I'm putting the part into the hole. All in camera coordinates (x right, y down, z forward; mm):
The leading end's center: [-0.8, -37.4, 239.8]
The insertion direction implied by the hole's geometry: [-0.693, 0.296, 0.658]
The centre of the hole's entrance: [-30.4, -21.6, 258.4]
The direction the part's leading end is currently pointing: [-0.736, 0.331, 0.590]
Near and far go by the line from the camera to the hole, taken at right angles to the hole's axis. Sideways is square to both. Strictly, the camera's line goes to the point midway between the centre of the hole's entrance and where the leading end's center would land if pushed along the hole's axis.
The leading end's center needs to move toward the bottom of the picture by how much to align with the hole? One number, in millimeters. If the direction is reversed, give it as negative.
1.4
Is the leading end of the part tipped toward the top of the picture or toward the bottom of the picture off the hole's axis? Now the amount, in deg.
0°
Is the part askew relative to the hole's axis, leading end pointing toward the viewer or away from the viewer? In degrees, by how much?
5° toward
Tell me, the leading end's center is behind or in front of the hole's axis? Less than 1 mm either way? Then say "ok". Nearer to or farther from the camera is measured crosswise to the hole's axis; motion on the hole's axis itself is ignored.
Behind
